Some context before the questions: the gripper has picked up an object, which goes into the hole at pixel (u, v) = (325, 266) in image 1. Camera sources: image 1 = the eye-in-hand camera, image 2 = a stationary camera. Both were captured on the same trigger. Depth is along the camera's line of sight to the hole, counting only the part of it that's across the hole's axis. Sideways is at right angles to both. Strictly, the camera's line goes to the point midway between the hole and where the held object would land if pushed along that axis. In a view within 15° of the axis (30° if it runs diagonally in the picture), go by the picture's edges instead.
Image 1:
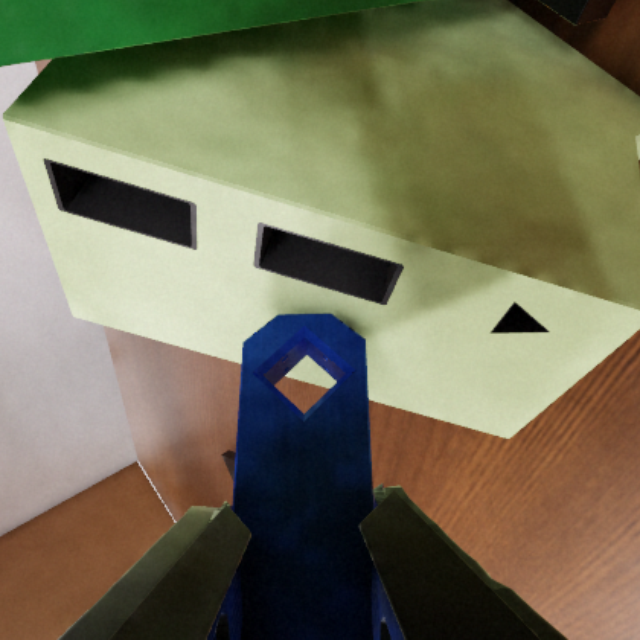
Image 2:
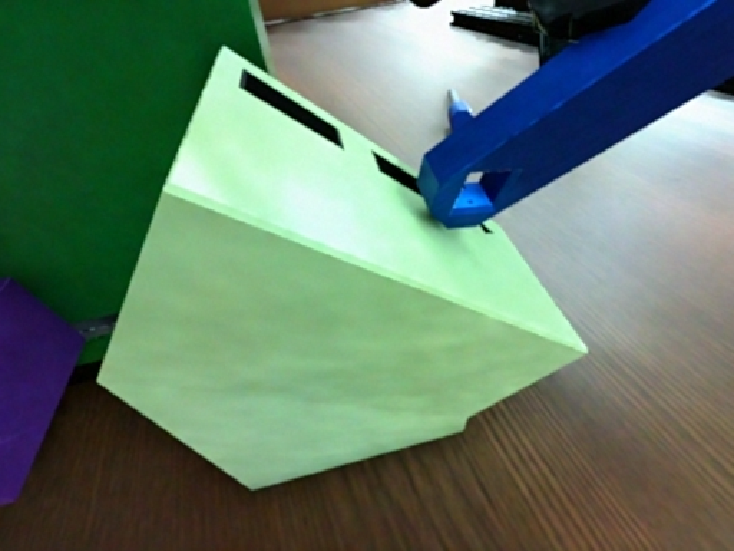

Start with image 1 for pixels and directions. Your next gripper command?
Tilt the object's back end 14 degrees left and 4 degrees closer to the camera, pivoting on its leading end. Turn it 10 degrees clockwise, as seen from its back end. Move the object 13 mm closer to the camera. Then guide it straight in.
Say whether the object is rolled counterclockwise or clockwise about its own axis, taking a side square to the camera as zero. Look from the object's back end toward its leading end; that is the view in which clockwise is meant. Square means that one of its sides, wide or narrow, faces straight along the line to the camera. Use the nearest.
counterclockwise
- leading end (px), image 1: [306, 325]
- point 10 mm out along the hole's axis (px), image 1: [308, 323]
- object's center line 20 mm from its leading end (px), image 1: [305, 452]
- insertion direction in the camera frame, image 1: [0.19, -0.80, 0.57]
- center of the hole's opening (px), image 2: [408, 180]
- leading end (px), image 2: [431, 206]
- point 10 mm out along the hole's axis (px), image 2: [439, 144]
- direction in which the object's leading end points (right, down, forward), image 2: [-0.77, 0.47, 0.42]
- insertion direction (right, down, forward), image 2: [-0.58, 0.62, 0.52]
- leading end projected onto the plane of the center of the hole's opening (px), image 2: [424, 213]
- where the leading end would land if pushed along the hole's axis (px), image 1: [309, 314]
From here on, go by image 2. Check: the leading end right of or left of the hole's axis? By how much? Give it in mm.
7 mm right
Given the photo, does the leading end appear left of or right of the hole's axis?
right
